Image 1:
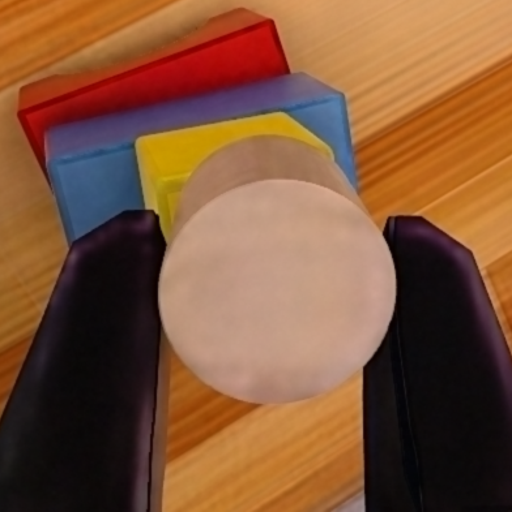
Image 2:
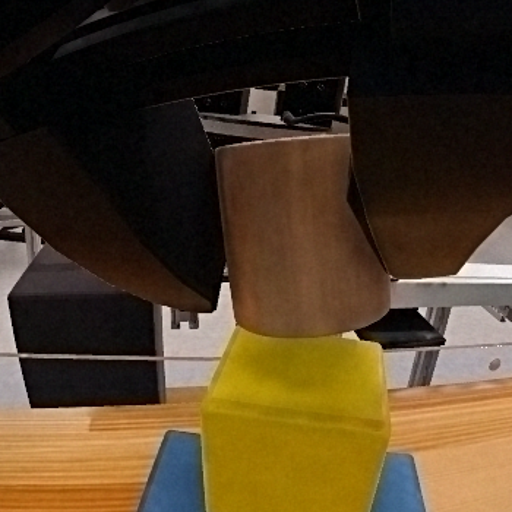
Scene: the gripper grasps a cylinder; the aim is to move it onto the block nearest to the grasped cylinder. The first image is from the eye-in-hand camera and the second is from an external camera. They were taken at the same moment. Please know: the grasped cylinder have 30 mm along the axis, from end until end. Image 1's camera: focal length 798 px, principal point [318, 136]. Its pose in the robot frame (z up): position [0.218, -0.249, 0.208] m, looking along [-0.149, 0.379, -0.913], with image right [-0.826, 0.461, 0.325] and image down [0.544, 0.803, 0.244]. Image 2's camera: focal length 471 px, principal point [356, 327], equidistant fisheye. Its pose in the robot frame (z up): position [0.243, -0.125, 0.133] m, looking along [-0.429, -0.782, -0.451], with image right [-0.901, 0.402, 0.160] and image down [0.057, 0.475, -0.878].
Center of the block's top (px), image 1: [258, 245]
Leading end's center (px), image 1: [267, 223]
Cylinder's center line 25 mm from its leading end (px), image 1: [276, 280]
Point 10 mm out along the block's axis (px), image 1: [275, 269]
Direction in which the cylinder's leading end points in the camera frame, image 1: [-0.11, -0.18, 0.98]
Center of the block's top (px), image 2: [303, 367]
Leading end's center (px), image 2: [312, 309]
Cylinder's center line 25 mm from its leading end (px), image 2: [301, 168]
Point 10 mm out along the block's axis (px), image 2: [309, 316]
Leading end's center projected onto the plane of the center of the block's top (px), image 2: [307, 347]
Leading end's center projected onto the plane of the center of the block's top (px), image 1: [254, 206]
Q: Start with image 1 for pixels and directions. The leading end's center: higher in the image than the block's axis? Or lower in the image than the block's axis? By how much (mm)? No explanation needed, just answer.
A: Higher, 7 mm
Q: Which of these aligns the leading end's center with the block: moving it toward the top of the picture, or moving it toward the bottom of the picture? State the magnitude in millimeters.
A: Down, 7 mm
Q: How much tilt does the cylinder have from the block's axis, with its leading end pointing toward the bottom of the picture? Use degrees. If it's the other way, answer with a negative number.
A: +5
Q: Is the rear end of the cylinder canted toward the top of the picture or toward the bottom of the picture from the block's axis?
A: Up
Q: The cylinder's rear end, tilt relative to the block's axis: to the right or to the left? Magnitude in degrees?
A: Left, 13 deg
